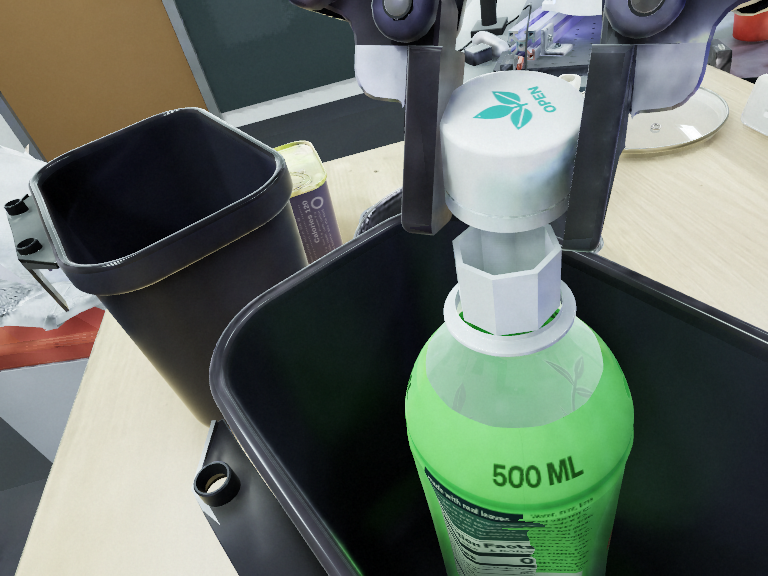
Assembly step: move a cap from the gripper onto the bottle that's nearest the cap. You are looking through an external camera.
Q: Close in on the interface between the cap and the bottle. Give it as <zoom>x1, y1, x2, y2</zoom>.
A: <zoom>360, 40, 650, 330</zoom>
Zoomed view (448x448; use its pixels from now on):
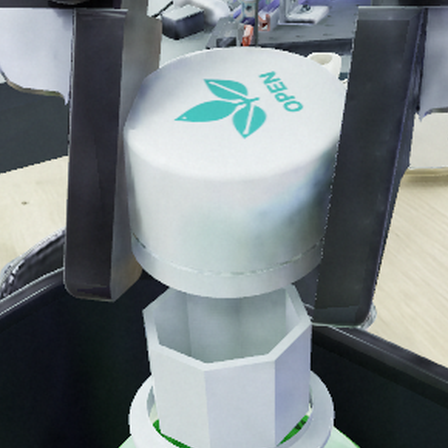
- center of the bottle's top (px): (223, 316)
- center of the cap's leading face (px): (228, 228)
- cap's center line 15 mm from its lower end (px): (231, 142)
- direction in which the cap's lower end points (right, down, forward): [0.16, 0.63, 0.76]
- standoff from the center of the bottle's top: 8.4 mm
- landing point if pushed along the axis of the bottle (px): (231, 275)
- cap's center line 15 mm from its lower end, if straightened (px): (224, 133)
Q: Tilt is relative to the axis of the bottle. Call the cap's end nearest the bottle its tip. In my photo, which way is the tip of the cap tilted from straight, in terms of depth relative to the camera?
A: Away from the camera
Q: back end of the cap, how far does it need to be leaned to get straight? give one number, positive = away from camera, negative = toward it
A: +10°
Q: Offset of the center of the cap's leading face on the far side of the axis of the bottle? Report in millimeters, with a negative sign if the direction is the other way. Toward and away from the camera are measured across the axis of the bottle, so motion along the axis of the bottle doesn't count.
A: 10.5
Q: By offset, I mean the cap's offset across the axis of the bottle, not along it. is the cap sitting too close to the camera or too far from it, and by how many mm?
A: too far from the camera, 10.5 mm
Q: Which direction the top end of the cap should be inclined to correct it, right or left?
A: It should be inclined to the left.
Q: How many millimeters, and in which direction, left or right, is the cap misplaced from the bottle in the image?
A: 1.4 mm, right
